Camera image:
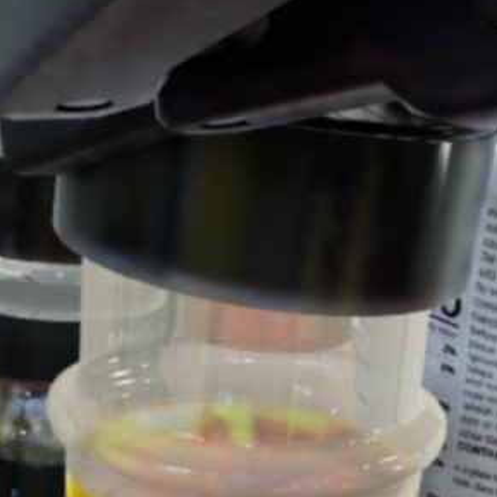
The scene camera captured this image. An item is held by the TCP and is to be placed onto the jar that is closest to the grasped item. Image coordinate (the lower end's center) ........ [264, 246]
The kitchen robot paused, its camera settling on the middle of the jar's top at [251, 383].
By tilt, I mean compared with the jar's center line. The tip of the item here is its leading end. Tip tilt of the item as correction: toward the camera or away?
As correction, the tip should be tilted 3.2° toward the camera.
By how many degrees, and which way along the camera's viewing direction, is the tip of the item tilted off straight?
3.2° away from the camera
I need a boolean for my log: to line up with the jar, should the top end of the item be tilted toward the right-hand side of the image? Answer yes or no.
no
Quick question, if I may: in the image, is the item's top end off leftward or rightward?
It is off 4.0° rightward.
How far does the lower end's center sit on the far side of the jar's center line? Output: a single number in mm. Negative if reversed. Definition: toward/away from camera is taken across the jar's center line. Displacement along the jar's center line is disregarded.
0.0
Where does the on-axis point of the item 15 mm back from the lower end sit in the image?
[280, 133]
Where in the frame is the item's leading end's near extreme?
[259, 310]
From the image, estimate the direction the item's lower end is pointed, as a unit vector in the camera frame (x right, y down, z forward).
[-0.16, 0.92, 0.36]
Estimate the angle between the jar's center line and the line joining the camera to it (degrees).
71.5°
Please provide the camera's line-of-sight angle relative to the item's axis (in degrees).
74.8°
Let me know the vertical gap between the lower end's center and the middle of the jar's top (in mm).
19.4 mm
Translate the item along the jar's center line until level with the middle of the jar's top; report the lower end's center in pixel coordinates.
[254, 384]
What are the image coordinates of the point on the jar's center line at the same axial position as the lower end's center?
[261, 245]
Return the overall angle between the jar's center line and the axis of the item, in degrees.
5.1°
